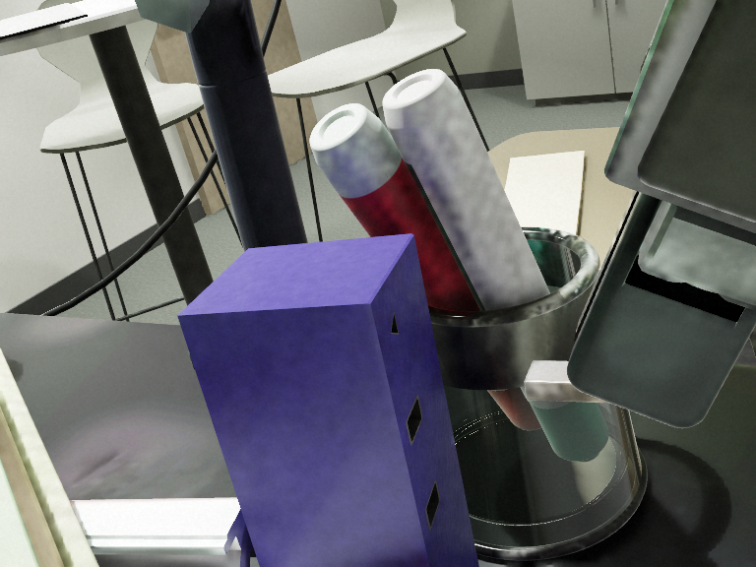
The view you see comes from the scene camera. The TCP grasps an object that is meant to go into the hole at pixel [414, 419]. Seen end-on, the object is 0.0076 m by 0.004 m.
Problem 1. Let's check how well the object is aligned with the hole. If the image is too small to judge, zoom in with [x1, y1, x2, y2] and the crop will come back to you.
[310, 247, 630, 567]
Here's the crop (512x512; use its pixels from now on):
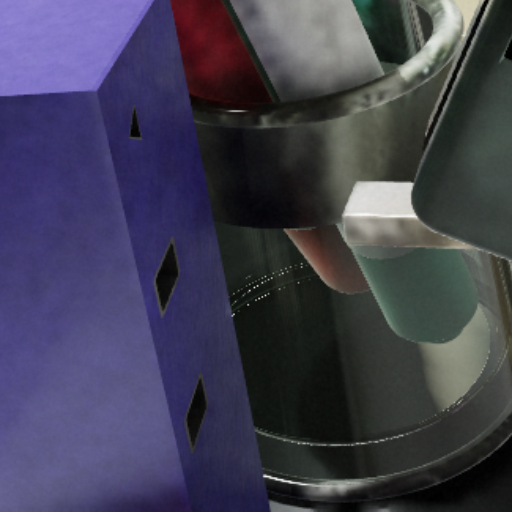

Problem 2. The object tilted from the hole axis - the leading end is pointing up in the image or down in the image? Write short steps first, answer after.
Leading end at (350, 212)
10 mm back along its center line: (442, 215)
If it were straight, that would be at (443, 209)
The difference has a component of 5.7 px down in the image
At about 9.41 px/mm, that's 5.7 / 9.41 = 0.6 mm
Its rear end leans asin(0.6 / 10) = 3° that way, so its leading end points up in the image
Answer: up

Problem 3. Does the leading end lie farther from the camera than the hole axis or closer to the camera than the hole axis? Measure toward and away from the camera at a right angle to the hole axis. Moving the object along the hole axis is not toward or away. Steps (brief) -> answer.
Leading end at (350, 212), hole at (167, 276)
Gap along the axis ≈ 23.2 mm
Pushed straight in, it lands at (149, 218)
Its miss has a component of 16.5 px closer to the camera
Scale that way ≈ 2.57 px/mm
Offset = 16.5 / 2.57 = 6.4 mm
Answer: closer

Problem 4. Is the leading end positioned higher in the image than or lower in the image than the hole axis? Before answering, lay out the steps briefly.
Leading end at (350, 212), hole at (167, 276)
Gap along the axis ≈ 23.2 mm
Pushed straight in, it lands at (149, 218)
Its miss has a component of 58.6 px up in the image
Scale that way ≈ 8.59 px/mm
Offset = 58.6 / 8.59 = 6.8 mm
Answer: higher

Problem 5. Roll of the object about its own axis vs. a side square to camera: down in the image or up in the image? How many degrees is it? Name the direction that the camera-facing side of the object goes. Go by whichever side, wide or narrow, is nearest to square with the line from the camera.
down, 32 degrees

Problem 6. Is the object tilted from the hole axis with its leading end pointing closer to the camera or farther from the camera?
farther

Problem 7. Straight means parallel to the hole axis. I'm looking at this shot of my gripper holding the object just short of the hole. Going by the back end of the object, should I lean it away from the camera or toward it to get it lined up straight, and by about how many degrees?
Away from the camera, 4°
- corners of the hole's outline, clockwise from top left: (171, 241), (178, 273), (162, 313), (155, 279)
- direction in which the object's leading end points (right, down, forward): [-0.92, 0.02, 0.40]
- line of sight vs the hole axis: 73 degrees
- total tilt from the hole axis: 5 degrees
